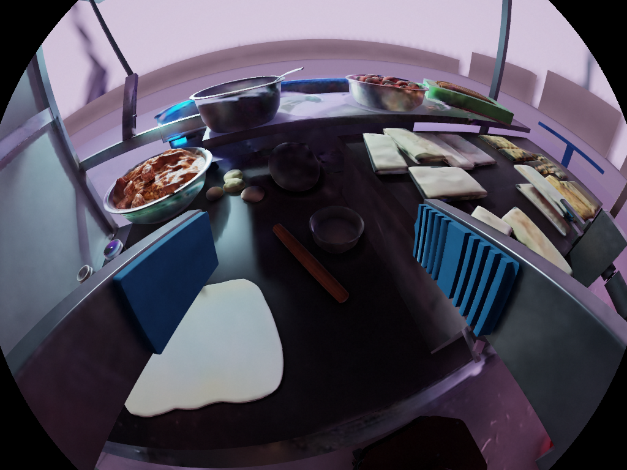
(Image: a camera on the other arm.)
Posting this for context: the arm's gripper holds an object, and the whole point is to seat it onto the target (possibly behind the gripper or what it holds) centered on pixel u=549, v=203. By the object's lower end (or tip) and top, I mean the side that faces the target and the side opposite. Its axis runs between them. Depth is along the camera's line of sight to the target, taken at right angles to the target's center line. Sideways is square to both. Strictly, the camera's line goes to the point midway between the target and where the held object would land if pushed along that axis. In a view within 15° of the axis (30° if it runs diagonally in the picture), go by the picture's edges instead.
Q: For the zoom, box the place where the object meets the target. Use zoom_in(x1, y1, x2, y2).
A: zoom_in(480, 130, 590, 240)
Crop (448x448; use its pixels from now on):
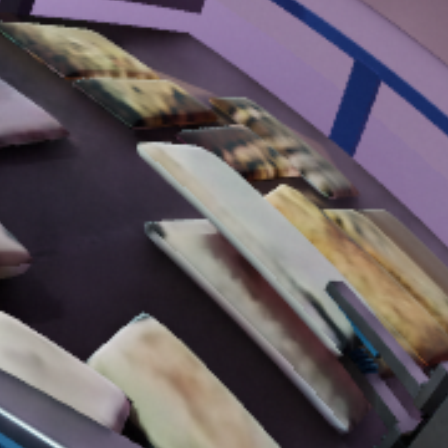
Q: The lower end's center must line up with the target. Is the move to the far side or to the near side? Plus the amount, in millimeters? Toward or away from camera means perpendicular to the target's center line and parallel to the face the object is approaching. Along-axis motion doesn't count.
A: Hard to tell from this view: somewhere between 3.0 mm to the near side and 17.0 mm to the far side. I'd look again from closer, or from another side.
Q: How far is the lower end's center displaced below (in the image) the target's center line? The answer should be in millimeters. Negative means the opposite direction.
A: -27.3
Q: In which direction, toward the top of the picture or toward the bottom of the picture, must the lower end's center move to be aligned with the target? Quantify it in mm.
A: down, 27.3 mm
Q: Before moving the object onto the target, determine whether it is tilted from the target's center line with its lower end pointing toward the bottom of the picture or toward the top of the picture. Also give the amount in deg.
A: 0 degrees
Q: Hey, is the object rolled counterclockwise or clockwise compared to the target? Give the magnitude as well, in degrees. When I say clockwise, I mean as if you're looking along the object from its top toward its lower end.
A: clockwise, 6 degrees
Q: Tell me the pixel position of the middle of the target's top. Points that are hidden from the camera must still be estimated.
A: x=281, y=300
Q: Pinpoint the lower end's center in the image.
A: x=261, y=246
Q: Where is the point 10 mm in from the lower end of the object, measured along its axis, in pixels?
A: x=269, y=232
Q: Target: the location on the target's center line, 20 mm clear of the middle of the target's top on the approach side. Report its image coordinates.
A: x=297, y=273
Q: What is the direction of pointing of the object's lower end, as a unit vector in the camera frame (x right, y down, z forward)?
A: [0.01, 0.68, 0.73]
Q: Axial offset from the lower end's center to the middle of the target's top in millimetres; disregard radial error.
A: 22.8 mm
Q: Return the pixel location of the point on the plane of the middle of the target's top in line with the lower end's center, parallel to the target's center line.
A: x=244, y=277
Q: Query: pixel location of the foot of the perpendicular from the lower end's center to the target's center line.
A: x=299, y=269
